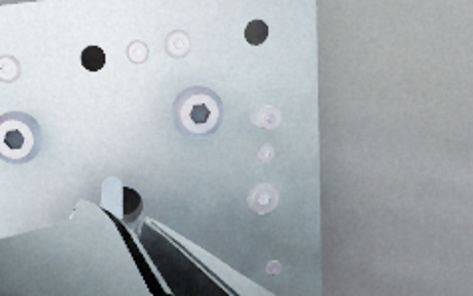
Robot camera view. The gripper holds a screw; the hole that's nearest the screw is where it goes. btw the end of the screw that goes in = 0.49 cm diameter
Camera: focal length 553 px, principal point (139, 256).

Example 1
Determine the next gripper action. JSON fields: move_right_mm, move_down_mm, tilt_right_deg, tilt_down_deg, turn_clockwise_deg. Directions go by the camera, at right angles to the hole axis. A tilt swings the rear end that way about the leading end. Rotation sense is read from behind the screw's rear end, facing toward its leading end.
{"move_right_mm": 3.1, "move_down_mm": 7.4, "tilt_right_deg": 2, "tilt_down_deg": -20, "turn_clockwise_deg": 0}
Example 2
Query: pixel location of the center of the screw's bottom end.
(112, 183)
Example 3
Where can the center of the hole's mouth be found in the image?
(124, 205)
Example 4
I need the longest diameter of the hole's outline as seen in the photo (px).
38 px
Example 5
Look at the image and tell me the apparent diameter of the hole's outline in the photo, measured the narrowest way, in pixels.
37 px
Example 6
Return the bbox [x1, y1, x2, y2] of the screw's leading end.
[102, 175, 122, 192]
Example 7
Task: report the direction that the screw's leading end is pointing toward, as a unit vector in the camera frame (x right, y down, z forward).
[-0.02, -0.63, 0.78]
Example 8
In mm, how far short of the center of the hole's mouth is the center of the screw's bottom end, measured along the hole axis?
Unclear from nearly end-on: probably 0 to 14 mm. A look from the side would help.
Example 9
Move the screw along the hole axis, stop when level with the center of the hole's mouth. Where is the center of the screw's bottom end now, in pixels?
(111, 177)
